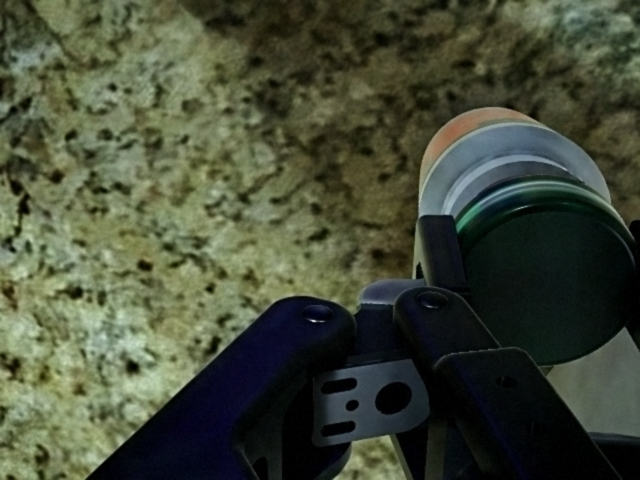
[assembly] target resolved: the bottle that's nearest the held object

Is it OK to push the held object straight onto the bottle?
Not yet. Swing the held object's back end 3 degrees left and 13 degrees up in the image, pivoting on its leading end. Then slide it straight on.
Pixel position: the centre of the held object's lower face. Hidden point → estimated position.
[532, 258]
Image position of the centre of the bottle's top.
[523, 238]
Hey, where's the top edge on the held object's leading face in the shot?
[542, 173]
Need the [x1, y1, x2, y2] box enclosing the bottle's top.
[444, 160, 605, 313]
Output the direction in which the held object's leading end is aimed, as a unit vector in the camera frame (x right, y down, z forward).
[0.07, -0.45, 0.89]
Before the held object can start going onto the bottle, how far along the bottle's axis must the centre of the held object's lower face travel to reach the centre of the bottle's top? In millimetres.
Can't tell exactly from nearly end-on: about 7 to 27 mm. A look from the side would settle it.
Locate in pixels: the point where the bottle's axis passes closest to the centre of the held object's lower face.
[534, 257]
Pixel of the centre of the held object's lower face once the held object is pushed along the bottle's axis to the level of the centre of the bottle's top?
[522, 239]
